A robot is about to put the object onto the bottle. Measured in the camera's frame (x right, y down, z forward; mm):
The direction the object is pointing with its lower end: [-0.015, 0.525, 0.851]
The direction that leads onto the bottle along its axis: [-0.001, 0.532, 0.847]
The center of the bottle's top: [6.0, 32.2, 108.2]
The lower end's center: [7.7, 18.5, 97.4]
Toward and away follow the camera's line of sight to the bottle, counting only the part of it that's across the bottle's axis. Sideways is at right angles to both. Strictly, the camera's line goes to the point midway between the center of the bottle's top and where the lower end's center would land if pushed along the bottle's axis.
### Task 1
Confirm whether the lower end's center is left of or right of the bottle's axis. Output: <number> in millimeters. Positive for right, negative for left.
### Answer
0.4

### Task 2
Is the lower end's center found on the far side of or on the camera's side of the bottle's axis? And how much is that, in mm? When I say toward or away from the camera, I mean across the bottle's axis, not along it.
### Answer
6.1 mm to the far side

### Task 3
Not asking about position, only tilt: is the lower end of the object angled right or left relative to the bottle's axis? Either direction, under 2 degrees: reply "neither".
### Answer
neither

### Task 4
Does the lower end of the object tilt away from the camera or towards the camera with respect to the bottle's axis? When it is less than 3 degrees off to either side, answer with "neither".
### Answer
neither
